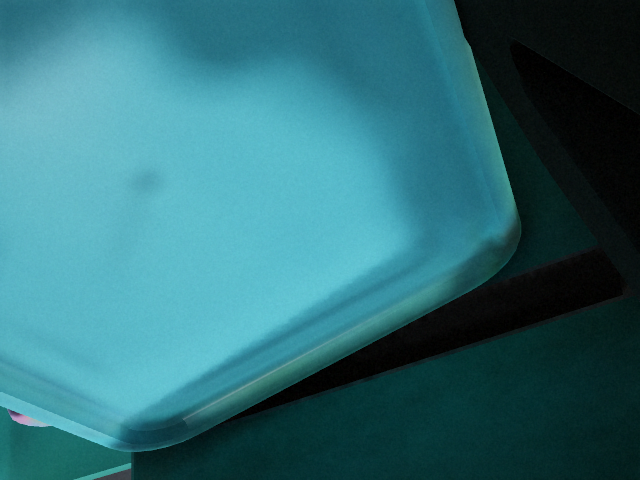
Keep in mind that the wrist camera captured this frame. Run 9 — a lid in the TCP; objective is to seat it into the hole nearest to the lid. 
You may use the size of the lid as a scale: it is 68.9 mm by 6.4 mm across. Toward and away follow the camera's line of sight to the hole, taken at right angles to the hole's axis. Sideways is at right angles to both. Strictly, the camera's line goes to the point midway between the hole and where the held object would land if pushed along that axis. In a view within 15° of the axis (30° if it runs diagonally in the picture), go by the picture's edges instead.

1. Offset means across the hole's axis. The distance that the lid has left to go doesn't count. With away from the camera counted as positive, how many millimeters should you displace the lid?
-6 mm
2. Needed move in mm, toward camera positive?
6 mm
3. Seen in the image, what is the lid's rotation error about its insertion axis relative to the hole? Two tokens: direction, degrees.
anticlockwise 12
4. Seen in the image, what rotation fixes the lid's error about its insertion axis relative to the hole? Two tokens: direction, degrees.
clockwise 12
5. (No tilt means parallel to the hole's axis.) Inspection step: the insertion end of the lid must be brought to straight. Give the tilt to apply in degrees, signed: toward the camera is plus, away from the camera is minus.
4°
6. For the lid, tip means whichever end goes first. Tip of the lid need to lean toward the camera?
Yes
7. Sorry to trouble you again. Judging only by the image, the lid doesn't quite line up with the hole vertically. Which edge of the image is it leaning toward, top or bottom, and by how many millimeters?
Bottom, 8 mm
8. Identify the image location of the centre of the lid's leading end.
(326, 349)
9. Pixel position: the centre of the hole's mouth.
(391, 343)
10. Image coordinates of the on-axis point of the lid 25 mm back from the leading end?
(259, 285)
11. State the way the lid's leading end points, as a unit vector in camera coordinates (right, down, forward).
[0.35, 0.45, 0.82]
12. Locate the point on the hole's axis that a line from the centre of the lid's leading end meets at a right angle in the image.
(386, 338)
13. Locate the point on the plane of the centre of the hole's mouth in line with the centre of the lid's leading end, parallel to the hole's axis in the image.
(332, 354)
